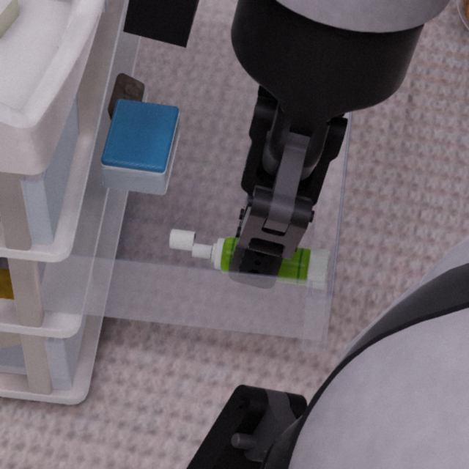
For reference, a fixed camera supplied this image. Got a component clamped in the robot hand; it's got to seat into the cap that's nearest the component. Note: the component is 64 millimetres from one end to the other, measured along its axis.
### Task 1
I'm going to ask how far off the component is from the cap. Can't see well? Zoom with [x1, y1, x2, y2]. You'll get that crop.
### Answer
[140, 190, 240, 290]
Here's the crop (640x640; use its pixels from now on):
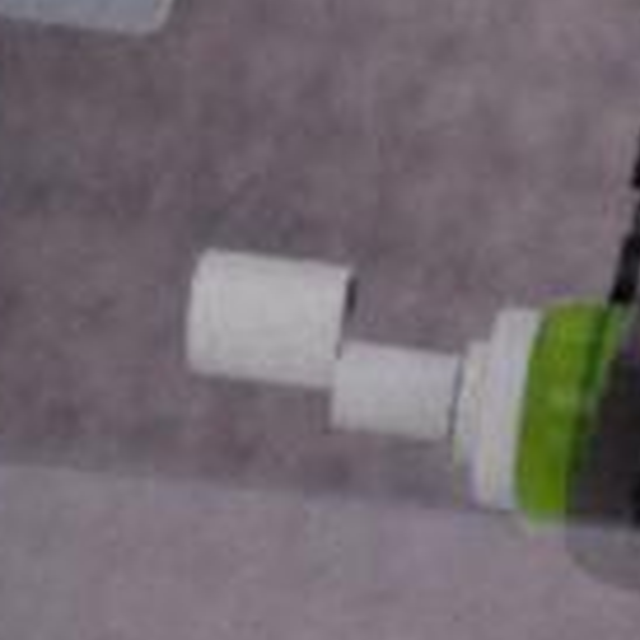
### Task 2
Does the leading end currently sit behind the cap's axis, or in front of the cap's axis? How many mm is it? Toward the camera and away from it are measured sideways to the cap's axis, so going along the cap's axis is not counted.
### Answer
Can't tell exactly from this view: somewhere between 6 mm in front and 10 mm behind. I'd look again from closer, or from another side.
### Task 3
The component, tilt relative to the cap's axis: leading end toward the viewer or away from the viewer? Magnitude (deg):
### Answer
away, 1°
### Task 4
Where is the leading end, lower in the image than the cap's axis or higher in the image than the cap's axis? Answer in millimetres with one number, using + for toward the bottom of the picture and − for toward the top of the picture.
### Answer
+4
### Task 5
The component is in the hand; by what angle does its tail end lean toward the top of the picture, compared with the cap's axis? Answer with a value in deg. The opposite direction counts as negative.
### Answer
-1
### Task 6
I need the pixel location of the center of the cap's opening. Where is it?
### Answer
[345, 328]
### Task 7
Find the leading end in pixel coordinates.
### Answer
[339, 382]
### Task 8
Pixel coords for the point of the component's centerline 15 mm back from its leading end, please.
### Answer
[539, 412]
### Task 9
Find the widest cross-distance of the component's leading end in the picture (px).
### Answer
86 px
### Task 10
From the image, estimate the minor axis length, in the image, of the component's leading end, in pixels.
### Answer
9 px
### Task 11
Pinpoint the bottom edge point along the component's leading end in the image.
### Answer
[332, 425]
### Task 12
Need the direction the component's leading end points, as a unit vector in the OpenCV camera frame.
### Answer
[-0.99, -0.15, 0.08]
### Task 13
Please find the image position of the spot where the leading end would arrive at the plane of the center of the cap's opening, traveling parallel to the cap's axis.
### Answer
[336, 381]
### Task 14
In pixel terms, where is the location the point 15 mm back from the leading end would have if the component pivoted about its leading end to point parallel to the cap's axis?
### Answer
[540, 406]
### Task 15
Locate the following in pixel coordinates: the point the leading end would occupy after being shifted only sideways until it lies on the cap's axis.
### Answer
[347, 328]
